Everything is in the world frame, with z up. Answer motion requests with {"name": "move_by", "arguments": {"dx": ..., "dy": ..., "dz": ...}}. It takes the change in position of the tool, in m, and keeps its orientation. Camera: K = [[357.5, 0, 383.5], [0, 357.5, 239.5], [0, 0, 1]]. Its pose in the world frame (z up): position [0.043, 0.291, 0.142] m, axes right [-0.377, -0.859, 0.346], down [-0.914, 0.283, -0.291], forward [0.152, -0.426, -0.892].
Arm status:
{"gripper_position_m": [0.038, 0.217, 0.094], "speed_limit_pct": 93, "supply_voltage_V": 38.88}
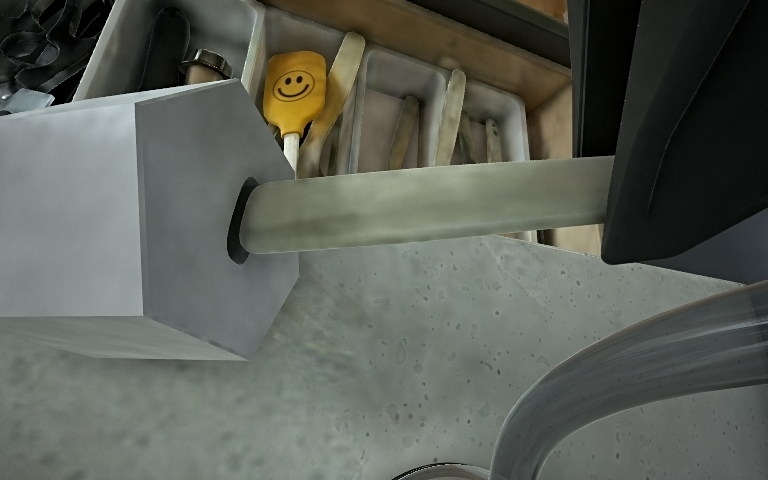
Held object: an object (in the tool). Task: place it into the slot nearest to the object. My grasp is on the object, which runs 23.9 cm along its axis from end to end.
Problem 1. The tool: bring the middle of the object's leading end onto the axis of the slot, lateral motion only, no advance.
{"name": "move_by", "arguments": {"dx": 0.000, "dy": 0.000, "dz": 0.000}}
